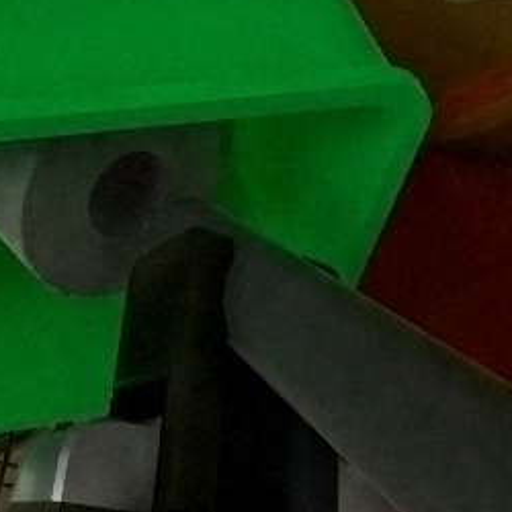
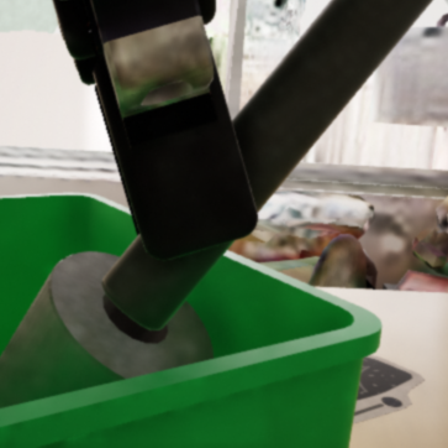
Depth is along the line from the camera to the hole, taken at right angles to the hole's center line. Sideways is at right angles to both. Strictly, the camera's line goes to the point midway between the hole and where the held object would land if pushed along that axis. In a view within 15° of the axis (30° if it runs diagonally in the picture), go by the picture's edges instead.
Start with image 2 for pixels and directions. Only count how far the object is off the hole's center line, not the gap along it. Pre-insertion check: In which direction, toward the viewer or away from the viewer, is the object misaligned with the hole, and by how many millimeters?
Toward the viewer, 10.1 mm

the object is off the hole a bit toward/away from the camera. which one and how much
toward, 10.1 mm

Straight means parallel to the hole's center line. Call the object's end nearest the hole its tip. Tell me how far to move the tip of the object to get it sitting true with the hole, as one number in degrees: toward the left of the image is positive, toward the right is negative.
-4°

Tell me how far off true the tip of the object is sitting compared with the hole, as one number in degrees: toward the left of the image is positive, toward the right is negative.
4°

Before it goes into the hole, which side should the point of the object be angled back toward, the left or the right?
It should be angled back toward the right.

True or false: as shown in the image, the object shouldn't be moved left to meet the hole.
True

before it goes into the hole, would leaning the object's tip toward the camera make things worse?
yes

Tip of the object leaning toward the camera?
Yes

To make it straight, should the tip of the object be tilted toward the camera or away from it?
The tip should be tilted 22° away from the camera.
